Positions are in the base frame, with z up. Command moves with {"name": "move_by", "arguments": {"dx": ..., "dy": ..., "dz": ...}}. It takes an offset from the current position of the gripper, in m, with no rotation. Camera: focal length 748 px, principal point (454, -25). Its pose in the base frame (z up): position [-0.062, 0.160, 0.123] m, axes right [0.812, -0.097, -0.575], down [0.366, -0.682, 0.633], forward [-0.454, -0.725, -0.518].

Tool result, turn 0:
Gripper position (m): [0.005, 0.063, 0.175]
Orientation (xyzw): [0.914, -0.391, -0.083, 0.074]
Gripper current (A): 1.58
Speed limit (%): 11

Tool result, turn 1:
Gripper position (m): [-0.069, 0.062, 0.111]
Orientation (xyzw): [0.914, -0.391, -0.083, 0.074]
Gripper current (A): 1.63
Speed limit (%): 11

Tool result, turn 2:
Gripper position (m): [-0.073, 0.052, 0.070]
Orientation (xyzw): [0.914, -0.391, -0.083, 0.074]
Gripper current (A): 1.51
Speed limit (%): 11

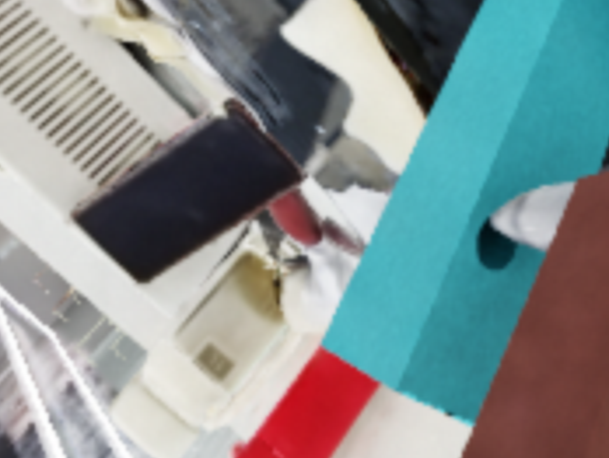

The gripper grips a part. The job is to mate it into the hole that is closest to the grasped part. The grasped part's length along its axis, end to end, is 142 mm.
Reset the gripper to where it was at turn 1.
{"name": "move_by", "arguments": {"dx": 0.004, "dy": 0.010, "dz": 0.041}}
